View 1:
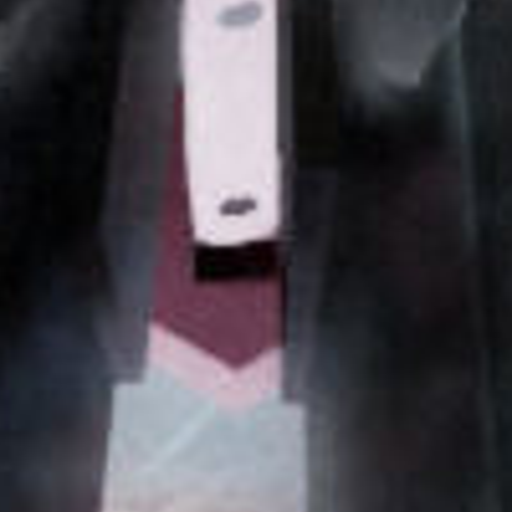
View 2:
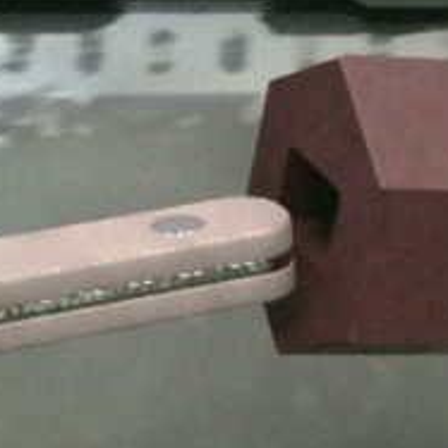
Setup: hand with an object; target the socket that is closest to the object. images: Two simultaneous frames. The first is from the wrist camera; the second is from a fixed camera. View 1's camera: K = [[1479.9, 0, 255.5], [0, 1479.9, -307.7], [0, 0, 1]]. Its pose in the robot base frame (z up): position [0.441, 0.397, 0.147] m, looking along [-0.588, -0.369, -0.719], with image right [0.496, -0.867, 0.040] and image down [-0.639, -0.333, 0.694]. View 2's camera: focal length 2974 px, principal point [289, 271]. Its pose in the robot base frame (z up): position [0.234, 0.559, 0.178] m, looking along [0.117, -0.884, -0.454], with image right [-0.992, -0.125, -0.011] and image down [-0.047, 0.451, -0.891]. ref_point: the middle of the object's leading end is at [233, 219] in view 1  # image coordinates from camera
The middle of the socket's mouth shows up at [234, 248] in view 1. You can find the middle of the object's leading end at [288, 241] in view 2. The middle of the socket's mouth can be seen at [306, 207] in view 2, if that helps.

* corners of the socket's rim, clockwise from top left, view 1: [188, 218], [278, 215], [280, 279], [189, 282]
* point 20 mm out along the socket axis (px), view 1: [233, 211]
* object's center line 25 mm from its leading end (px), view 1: [233, 129]
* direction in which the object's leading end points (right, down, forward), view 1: [-0.01, 0.71, 0.70]
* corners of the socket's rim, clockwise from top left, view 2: [290, 142], [341, 192], [323, 274], [274, 222]
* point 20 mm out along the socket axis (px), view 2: [118, 203]
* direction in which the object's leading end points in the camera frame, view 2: [0.93, -0.17, 0.33]
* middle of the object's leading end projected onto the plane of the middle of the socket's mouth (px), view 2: [300, 241]
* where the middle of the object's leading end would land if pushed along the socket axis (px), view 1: [233, 221]
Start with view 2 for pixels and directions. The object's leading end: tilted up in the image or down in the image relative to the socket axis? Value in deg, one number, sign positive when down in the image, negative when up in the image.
-11
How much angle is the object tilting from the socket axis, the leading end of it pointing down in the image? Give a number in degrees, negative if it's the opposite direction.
-11
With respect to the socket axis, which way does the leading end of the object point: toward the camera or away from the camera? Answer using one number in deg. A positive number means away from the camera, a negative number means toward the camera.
-6
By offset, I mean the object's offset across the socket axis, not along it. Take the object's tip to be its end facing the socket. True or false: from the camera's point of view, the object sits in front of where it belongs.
False
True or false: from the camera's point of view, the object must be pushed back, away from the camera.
False
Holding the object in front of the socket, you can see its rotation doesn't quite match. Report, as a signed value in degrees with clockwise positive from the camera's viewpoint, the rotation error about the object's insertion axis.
-7 degrees
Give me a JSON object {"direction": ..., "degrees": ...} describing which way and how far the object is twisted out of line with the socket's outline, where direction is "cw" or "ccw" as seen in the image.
{"direction": "ccw", "degrees": 7}
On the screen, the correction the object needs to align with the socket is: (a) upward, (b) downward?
(a) upward
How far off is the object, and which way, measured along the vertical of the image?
3 mm toward the bottom
